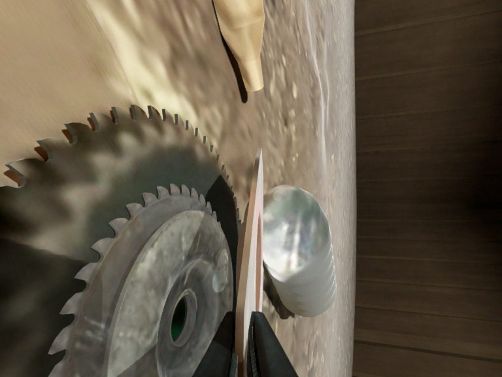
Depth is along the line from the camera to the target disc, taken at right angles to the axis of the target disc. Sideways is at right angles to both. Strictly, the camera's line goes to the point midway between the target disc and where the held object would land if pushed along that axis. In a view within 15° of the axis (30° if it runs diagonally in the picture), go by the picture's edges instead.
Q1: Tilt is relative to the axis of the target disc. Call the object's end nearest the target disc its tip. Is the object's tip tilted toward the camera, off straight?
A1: Yes.

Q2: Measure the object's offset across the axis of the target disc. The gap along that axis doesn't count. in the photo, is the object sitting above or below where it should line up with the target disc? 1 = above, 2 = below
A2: 1

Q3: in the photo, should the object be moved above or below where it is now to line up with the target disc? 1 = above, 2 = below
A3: 2

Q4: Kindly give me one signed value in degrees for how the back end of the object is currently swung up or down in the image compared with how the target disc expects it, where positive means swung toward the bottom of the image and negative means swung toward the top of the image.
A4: -3°

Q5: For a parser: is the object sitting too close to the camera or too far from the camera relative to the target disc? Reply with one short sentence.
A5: It is too far from the camera.
